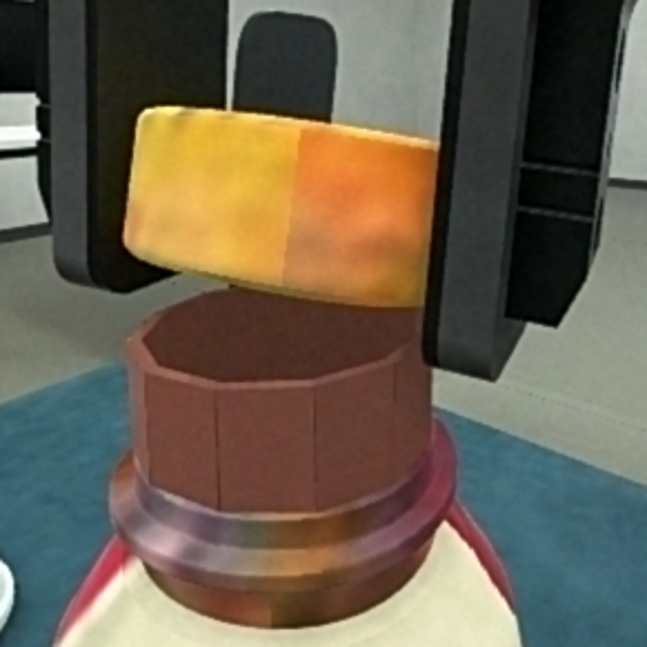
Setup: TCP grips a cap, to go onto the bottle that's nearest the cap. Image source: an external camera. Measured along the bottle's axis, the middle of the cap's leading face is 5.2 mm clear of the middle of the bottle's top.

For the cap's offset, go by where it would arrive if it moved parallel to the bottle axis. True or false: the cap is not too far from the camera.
False

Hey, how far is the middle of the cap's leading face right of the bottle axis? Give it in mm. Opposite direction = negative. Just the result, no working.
2.3

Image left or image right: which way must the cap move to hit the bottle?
Image left

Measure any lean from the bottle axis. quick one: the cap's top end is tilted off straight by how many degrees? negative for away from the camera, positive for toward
-5°

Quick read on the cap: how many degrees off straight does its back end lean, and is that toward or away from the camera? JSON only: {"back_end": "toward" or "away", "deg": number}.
{"back_end": "away", "deg": 5}

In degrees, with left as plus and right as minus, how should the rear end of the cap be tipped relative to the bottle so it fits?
+9°
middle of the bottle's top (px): (286, 321)
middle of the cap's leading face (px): (305, 270)
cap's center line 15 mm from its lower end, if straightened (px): (300, 142)
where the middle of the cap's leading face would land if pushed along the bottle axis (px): (306, 313)
